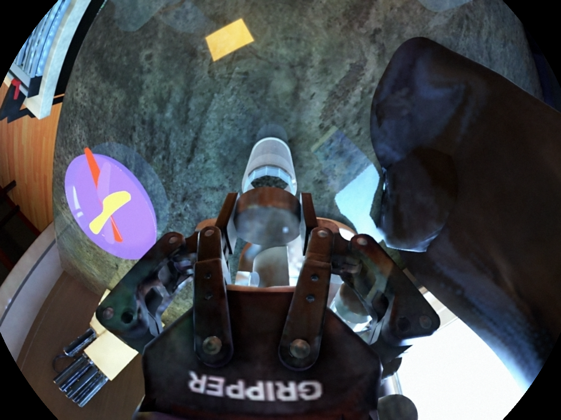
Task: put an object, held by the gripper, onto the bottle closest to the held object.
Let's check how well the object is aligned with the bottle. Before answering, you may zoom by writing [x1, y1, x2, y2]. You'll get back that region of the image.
[200, 140, 310, 250]
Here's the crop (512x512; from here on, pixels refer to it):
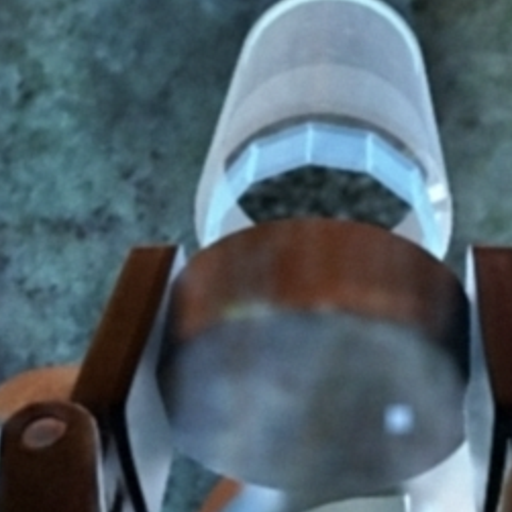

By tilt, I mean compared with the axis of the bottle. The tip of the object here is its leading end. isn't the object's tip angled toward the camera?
yes

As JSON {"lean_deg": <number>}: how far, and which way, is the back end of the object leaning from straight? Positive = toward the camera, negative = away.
{"lean_deg": -17}

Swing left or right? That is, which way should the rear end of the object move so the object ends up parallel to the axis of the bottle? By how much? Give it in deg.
0°

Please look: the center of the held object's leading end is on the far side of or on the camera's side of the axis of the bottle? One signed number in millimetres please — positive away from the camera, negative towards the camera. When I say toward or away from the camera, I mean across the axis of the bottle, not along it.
0.4

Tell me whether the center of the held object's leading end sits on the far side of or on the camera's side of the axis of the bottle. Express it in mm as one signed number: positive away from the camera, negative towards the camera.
0.4
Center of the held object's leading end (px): [318, 324]
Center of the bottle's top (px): [320, 265]
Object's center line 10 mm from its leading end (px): [315, 382]
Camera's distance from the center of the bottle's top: 14.9 cm
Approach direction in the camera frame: [-0.02, -0.56, 0.83]
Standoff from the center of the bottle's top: 15.3 mm
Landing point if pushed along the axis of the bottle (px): [321, 268]
